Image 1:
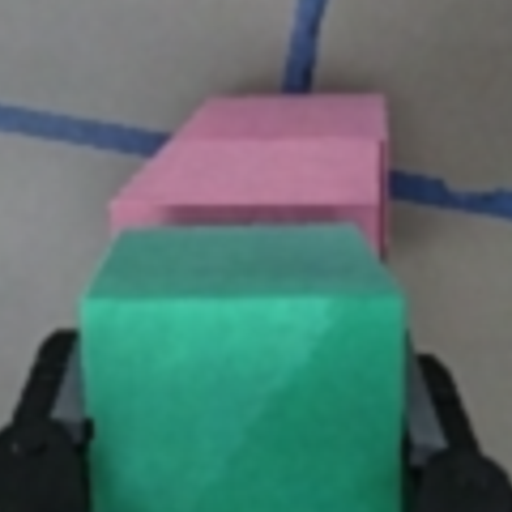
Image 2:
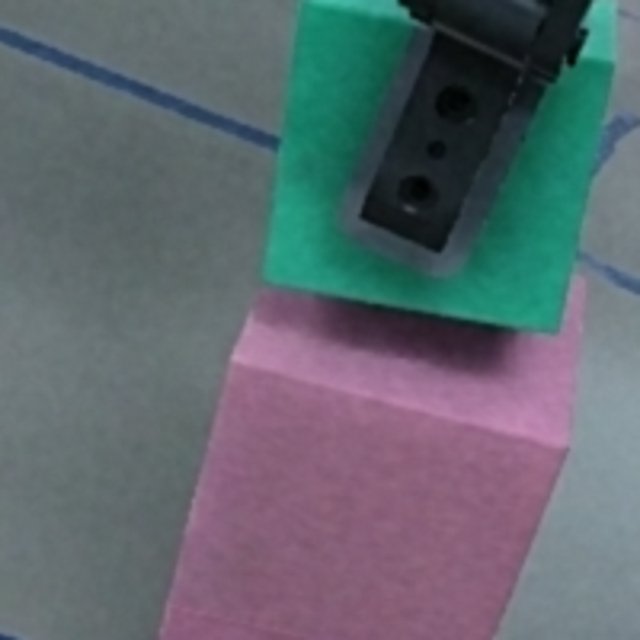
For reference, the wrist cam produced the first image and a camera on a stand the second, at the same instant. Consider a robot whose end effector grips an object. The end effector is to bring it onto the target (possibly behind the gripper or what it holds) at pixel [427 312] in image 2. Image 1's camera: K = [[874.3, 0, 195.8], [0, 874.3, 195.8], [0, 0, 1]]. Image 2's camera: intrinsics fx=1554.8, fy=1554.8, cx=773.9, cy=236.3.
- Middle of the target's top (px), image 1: x=245, y=332

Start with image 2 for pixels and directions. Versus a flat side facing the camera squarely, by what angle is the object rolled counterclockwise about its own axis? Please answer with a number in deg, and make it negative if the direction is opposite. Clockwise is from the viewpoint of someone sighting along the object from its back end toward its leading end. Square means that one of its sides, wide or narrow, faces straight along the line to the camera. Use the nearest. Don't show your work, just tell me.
-3
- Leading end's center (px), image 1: x=239, y=343
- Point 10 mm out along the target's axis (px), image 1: x=238, y=353
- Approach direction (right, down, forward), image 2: [-0.36, 0.82, 0.45]
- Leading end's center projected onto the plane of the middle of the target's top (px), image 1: x=246, y=320
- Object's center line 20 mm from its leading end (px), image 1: x=241, y=380

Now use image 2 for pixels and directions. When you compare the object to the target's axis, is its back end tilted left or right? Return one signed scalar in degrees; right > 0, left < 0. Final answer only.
-7

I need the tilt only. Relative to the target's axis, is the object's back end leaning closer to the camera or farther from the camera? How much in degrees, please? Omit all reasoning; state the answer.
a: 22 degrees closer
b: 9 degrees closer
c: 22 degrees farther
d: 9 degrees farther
d

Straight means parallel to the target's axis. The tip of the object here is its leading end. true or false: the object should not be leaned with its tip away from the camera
false
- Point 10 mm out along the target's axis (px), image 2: x=441, y=268
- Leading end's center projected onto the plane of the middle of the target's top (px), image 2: x=413, y=306

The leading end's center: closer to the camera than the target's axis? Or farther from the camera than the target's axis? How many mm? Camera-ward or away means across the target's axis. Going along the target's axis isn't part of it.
0.4 mm farther

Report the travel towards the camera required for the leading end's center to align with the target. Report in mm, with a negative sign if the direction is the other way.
0.4
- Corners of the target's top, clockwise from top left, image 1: x=107, y=202, x=381, y=204, x=378, y=457, x=128, y=441
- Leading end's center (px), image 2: x=428, y=259
